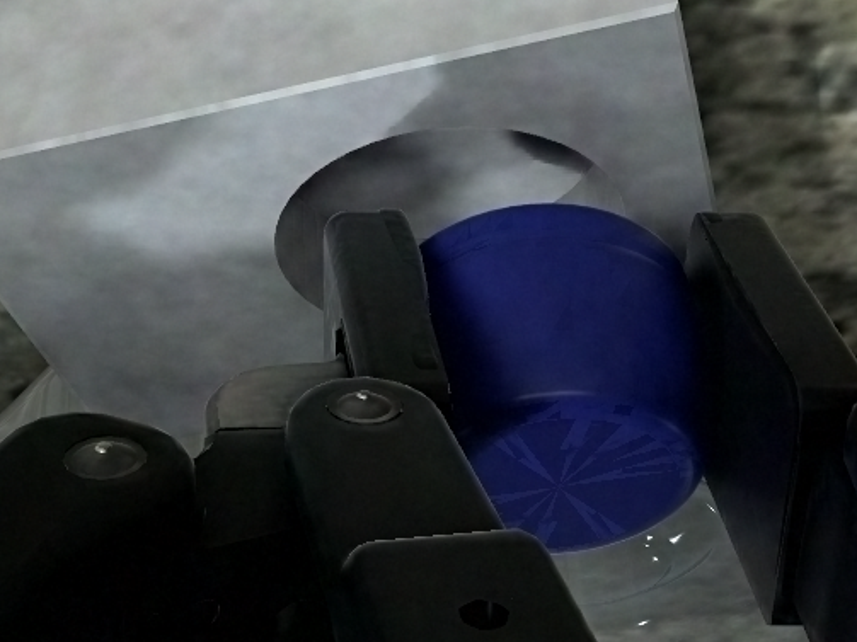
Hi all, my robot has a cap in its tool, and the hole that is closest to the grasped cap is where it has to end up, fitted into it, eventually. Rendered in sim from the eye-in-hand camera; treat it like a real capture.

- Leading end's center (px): (530, 294)
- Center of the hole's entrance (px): (449, 239)
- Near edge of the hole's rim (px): (432, 128)
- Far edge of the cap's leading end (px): (539, 382)
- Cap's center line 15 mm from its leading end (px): (548, 420)
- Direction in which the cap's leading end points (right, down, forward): [-0.01, -0.72, 0.69]
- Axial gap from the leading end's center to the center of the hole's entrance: 8.4 mm
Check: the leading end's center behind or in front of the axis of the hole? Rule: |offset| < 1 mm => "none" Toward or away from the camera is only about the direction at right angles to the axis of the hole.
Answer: none
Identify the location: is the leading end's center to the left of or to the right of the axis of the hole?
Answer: Right
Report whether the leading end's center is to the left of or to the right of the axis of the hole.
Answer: Right
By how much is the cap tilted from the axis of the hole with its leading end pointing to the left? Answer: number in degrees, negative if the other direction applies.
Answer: 0
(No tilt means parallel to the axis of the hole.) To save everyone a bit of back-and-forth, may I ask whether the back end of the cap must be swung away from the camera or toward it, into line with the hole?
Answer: Away
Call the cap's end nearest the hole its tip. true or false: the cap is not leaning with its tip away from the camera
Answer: false
